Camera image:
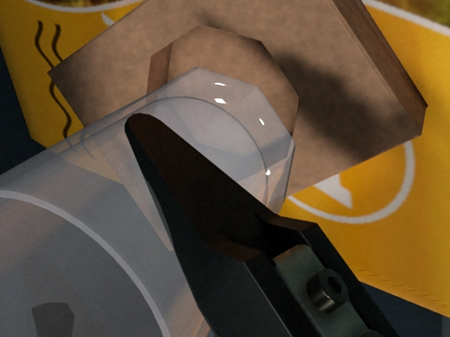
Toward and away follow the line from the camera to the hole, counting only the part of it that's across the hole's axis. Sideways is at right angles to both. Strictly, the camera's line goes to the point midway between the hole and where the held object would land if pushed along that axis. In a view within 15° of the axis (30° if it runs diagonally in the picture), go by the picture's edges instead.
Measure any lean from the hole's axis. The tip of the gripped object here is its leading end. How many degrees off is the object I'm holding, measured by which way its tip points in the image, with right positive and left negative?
2.0°
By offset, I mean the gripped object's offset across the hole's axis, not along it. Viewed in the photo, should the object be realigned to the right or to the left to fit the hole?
Left
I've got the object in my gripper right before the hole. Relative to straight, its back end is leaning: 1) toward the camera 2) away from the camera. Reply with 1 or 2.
2
